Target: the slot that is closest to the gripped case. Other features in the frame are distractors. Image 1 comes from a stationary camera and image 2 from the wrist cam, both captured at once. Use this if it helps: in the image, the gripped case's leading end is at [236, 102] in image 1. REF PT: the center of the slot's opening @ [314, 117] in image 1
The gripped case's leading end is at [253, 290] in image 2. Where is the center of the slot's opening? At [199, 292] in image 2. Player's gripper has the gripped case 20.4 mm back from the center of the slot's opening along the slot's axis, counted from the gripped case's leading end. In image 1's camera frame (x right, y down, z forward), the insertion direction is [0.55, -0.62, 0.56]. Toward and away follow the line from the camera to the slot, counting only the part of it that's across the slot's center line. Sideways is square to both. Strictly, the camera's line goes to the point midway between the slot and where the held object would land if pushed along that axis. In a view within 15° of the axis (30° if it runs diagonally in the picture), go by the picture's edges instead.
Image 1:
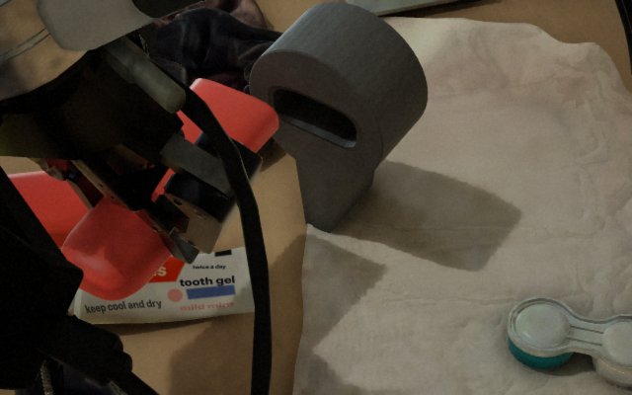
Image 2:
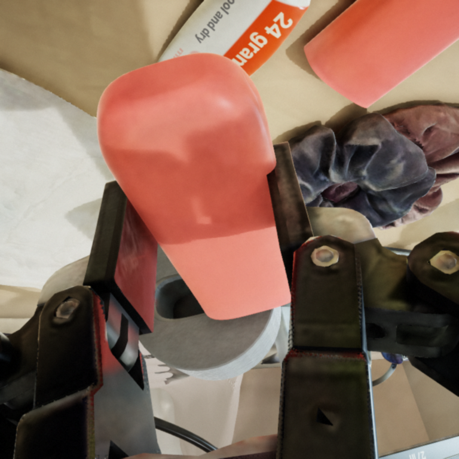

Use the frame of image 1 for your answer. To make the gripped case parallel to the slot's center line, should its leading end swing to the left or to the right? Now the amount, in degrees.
right, 4 degrees

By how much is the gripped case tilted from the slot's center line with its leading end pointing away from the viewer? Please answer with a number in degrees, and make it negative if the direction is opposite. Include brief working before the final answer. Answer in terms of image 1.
Leading end at [236, 102]
50 mm back along its center line: [168, 184]
If it were straight, that would be at [164, 175]
The difference has a component of 4.1 px away from the viewer
At about 1.27 px/mm, that's 4.1 / 1.27 = 3.2 mm
Its tail end leans asin(3.2 / 50) = 4° that way, so its leading end points toward the viewer
Answer: -4
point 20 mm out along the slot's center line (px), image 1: [287, 145]
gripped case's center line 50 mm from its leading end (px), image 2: [225, 228]
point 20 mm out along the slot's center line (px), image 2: [188, 277]
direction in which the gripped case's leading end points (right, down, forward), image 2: [0.22, 0.49, 0.84]
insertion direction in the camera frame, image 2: [0.17, 0.42, 0.89]
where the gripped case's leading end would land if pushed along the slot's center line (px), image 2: [259, 304]
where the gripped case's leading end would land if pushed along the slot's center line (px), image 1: [264, 75]
